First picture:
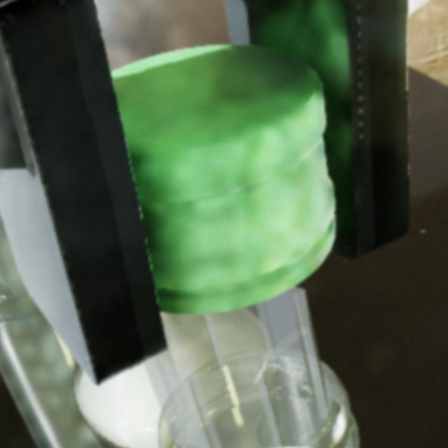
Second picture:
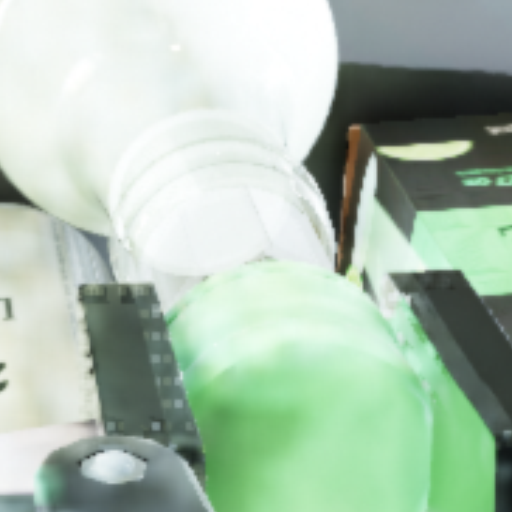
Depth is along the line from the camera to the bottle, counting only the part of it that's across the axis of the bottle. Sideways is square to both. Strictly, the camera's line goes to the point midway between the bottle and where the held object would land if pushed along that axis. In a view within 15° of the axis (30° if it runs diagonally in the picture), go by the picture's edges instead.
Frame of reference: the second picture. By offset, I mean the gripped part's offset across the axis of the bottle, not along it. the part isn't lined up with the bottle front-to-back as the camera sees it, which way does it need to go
back, away from the camera
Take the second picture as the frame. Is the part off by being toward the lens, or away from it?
Toward the lens, 2 mm.
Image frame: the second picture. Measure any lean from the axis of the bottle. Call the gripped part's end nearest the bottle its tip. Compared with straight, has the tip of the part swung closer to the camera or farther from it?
farther
